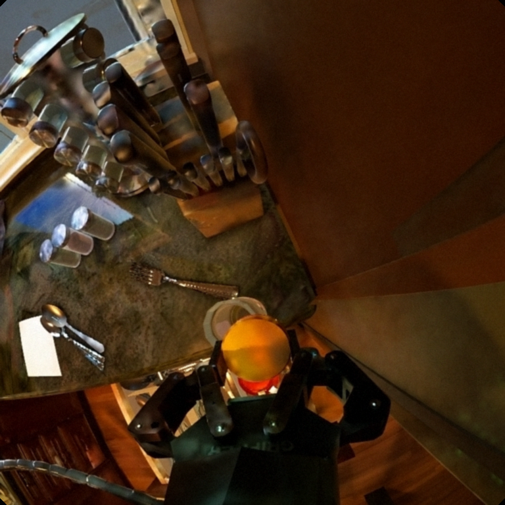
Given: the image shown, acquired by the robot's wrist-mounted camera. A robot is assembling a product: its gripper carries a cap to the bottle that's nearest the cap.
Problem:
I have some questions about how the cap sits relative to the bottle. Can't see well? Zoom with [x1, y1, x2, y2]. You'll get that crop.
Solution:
[170, 260, 340, 430]
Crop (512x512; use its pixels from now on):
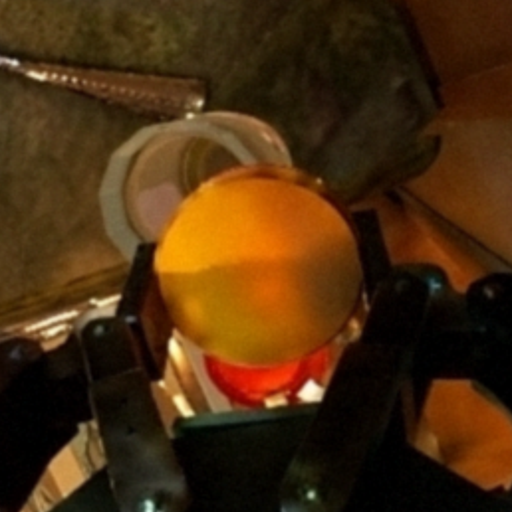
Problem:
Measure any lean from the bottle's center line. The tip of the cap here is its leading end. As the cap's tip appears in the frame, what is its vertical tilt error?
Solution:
Tip tilted up
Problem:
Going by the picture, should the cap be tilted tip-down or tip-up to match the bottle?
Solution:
tip-down
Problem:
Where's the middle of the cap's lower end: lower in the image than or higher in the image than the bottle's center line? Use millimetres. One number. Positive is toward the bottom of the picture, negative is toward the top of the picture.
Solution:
14.2
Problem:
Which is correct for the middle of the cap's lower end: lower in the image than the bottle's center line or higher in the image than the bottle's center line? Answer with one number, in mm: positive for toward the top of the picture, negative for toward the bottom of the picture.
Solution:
-14.2
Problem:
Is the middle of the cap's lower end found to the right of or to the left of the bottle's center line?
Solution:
Right
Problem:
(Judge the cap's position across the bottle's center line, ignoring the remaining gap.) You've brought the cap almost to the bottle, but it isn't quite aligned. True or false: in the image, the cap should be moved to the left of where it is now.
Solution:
True
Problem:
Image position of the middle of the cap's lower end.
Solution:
(262, 255)
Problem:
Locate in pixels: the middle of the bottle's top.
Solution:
(178, 201)
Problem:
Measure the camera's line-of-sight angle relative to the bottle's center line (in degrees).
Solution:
12°
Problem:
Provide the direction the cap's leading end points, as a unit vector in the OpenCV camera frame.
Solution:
[0.08, 0.16, 0.98]
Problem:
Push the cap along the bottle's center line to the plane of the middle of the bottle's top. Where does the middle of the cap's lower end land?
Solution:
(264, 251)
